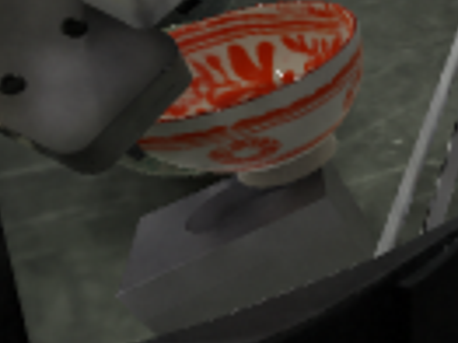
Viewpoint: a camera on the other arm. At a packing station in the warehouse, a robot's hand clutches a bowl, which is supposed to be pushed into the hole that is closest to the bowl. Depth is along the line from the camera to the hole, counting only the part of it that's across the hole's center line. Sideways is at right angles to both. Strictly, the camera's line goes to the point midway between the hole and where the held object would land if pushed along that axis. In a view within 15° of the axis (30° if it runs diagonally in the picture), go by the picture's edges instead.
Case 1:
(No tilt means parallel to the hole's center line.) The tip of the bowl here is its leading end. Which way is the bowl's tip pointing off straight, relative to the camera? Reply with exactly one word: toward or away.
away
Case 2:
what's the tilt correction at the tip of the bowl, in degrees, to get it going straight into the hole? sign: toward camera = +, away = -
+10°
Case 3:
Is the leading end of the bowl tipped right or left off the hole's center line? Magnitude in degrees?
Left, 4 deg
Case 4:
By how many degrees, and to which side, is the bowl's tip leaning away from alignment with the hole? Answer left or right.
4 degrees, left
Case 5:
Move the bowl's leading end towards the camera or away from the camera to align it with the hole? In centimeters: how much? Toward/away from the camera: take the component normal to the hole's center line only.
Hard to tell from this view: probably between 0.8 cm towards and 1.4 cm away. I'd look again from closer, or from another side.
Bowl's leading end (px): [289, 159]
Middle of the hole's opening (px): [241, 199]
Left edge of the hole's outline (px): [185, 228]
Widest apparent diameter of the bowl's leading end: 104 px
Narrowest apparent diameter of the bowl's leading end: 43 px
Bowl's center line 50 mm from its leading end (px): [243, 78]
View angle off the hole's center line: 71 deg
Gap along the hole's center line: 0.7 cm
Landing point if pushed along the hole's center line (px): [297, 170]
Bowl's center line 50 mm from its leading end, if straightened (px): [232, 77]
